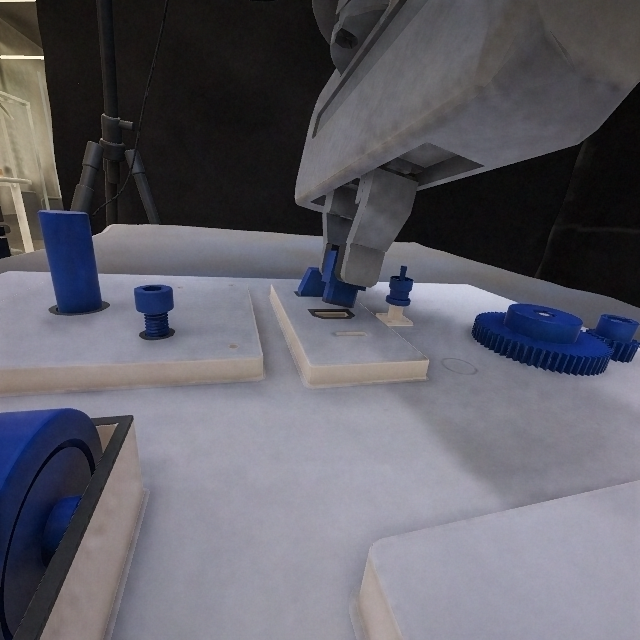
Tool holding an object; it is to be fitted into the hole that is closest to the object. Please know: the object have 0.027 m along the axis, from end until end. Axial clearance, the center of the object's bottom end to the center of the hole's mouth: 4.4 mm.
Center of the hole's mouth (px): [332, 313]
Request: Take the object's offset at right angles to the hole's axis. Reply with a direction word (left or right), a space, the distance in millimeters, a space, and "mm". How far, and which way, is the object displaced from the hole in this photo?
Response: right 2.4 mm
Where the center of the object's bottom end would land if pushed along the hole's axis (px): [337, 312]
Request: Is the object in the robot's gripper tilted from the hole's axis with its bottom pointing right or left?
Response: Left
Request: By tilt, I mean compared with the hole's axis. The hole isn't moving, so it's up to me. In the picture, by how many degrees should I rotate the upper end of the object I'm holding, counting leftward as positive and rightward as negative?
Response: 7°
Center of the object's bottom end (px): [338, 304]
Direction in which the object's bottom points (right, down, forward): [-0.23, 0.96, 0.17]
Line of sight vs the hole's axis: 71°
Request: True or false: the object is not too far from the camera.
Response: False
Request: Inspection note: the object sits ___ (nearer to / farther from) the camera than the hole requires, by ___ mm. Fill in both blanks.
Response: Farther from, 2.6 mm
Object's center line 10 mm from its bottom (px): [342, 286]
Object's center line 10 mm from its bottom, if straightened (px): [340, 286]
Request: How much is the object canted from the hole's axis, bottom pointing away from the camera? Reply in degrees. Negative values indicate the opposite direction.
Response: -11
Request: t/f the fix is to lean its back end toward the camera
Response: true
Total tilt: 13°
